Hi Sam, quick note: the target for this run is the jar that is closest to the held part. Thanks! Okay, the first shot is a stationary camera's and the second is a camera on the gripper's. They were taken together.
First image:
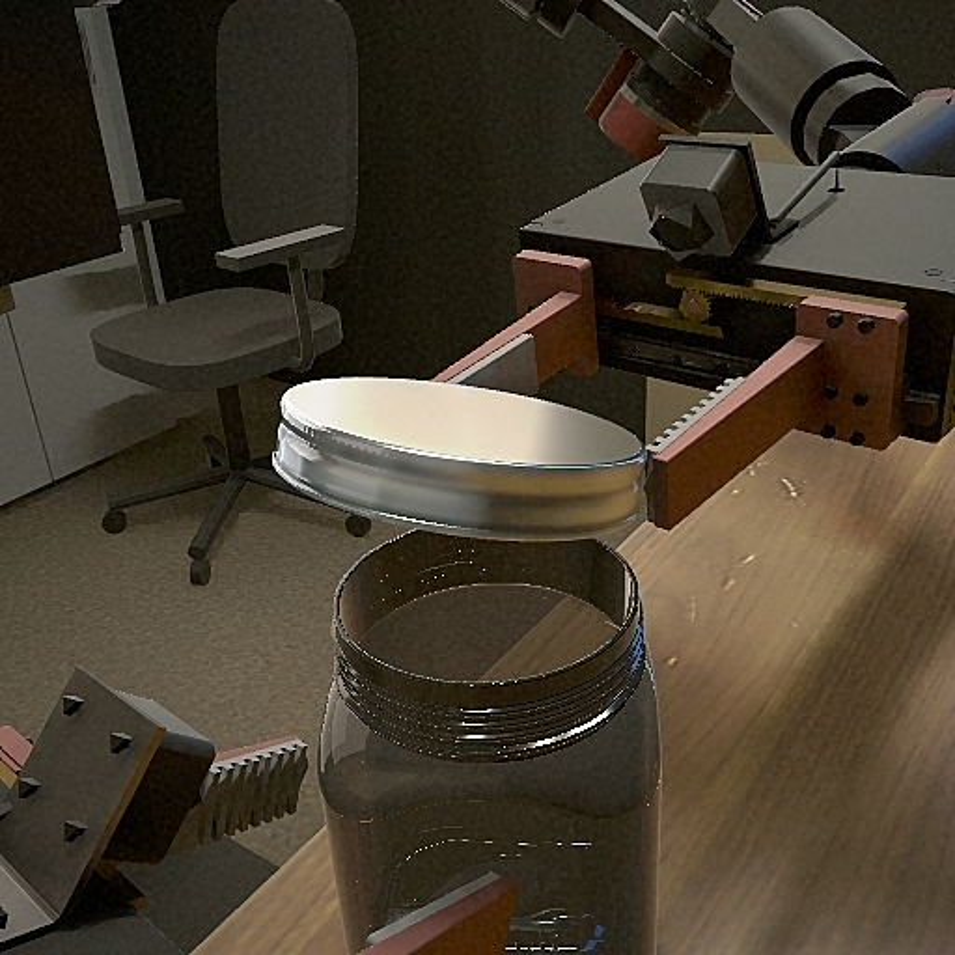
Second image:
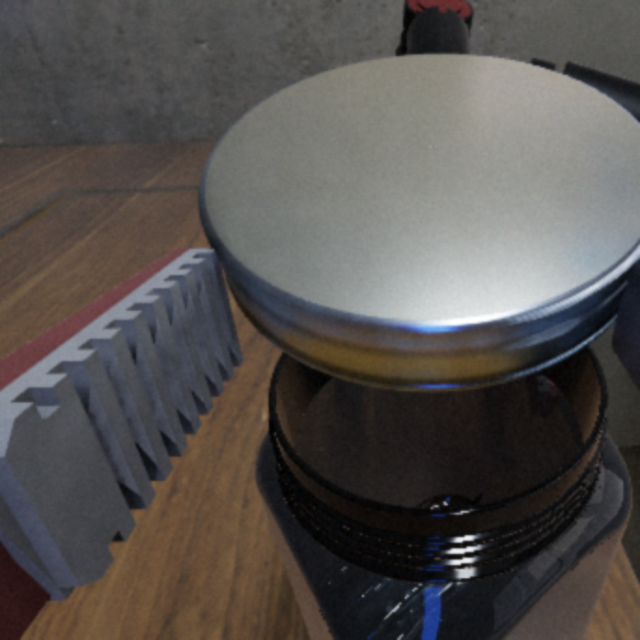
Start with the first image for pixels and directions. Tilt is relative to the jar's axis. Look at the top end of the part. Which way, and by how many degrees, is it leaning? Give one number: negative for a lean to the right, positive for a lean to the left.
-12°
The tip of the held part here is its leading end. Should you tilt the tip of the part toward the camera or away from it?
away
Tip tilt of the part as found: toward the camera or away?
As found, the tip is tilted 12° toward the camera.
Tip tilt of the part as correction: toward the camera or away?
As correction, the tip should be tilted 12° away from the camera.
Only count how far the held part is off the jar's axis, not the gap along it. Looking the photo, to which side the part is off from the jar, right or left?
Left
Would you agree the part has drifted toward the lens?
Yes
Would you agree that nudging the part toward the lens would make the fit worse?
Yes
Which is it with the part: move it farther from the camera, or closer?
Move it farther from the camera, 5 mm.
